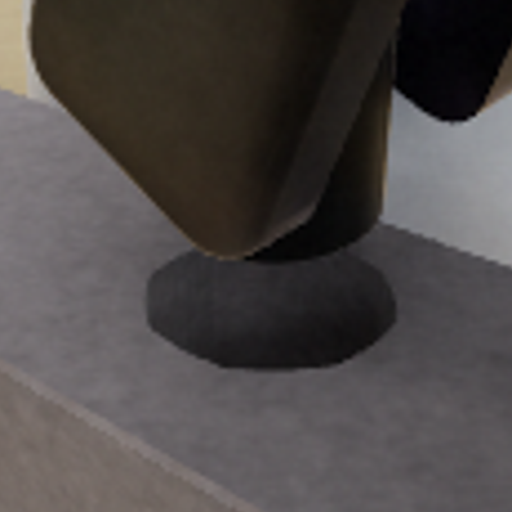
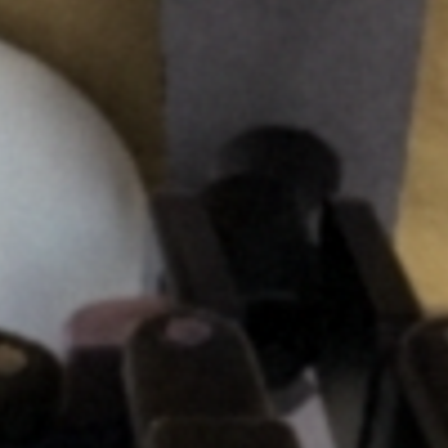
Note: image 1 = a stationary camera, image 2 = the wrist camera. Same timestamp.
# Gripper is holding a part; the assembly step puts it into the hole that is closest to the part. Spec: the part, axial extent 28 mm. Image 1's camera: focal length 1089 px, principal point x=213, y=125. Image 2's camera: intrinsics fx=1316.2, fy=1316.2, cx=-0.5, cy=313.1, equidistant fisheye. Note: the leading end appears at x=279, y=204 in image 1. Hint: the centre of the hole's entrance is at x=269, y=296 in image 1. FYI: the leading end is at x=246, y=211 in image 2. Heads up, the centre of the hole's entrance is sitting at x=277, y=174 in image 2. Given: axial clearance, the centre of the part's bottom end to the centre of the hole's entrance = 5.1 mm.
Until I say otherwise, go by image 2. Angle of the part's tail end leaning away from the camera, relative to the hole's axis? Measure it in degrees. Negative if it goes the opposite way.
0
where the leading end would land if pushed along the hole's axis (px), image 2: x=247, y=184
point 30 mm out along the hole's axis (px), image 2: x=273, y=346
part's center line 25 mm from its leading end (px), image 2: x=264, y=355
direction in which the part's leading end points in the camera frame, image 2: [0.03, -0.77, 0.64]
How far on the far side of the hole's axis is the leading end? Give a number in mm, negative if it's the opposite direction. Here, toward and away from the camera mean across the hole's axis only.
2.3
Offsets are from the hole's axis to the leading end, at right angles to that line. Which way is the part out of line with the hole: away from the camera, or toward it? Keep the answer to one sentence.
It is out of line away from the camera.
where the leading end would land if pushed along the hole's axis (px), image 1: x=278, y=264
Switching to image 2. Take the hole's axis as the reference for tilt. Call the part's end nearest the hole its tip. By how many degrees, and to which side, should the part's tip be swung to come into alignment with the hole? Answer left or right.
7 degrees, right
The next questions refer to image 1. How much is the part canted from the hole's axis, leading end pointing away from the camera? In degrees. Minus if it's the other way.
6
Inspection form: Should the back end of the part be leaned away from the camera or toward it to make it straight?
The back end should be leaned 6° away from the camera.
